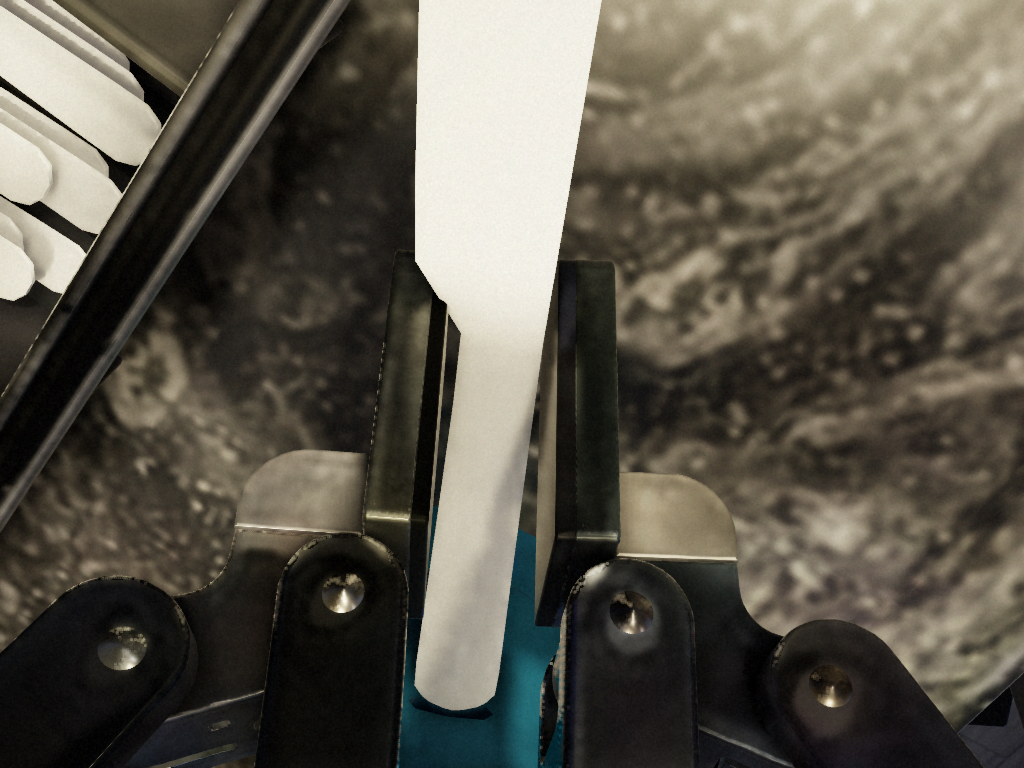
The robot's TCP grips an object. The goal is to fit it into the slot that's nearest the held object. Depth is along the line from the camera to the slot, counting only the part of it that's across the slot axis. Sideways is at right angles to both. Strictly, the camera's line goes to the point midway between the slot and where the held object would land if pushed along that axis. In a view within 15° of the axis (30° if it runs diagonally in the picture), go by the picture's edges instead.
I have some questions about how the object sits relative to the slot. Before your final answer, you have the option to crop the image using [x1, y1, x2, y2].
[340, 518, 590, 768]
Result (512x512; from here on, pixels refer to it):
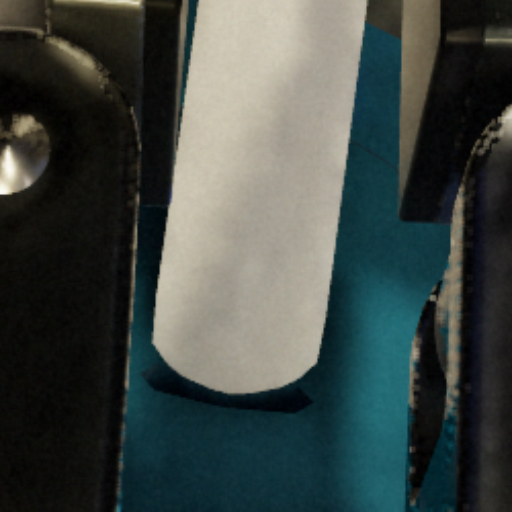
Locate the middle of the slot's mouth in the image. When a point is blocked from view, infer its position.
(226, 390)
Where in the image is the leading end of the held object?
(232, 385)
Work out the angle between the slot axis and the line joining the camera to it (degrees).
17°
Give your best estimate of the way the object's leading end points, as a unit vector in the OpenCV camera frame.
[-0.08, 0.72, 0.69]
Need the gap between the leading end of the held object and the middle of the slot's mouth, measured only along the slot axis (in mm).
1.0 mm
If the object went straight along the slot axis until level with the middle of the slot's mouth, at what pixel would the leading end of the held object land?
(230, 388)
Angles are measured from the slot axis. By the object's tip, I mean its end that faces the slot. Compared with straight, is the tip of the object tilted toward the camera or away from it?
The tip is tilted 10° toward the camera.
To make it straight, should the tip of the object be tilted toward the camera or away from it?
The tip should be tilted 10° away from the camera.
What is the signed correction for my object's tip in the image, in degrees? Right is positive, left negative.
-12°
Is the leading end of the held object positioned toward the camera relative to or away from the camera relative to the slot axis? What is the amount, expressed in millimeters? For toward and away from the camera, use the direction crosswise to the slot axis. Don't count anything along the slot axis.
away, 0.3 mm
